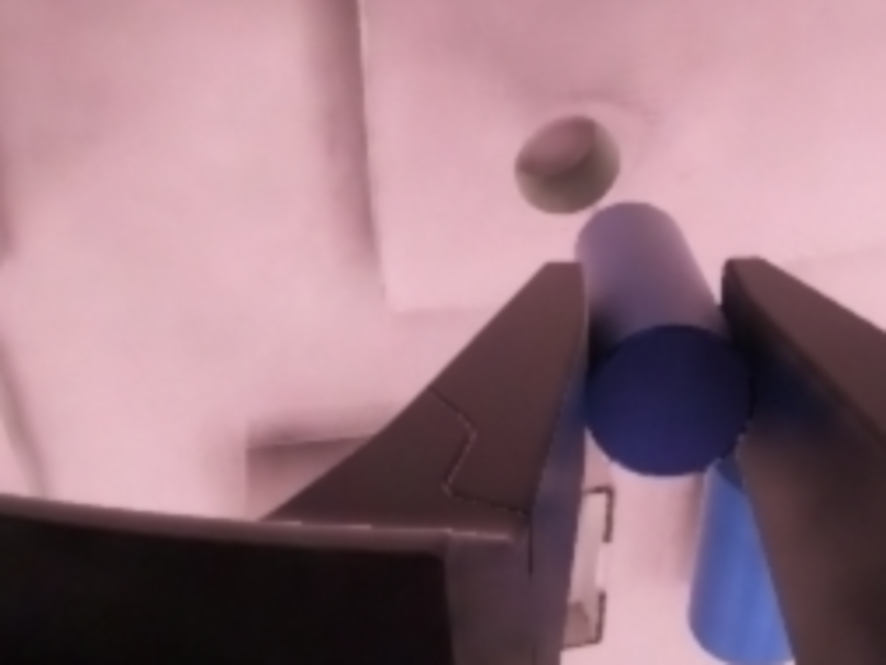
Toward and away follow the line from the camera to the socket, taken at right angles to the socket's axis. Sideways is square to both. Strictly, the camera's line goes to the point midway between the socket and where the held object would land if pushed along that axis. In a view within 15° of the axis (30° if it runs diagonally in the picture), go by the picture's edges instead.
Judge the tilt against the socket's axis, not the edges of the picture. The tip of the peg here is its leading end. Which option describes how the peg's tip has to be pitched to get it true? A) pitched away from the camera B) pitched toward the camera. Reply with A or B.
B
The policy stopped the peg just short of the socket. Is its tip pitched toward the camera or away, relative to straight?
Its tip is pitched away from the camera.
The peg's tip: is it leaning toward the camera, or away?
away
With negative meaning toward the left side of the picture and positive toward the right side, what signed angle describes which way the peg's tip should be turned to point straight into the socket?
-5°
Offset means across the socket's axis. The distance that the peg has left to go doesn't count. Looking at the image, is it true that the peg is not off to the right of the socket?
No
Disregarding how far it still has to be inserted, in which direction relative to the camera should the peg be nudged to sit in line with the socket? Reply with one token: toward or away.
toward
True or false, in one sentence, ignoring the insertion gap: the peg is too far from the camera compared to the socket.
True, it is too far from the camera.
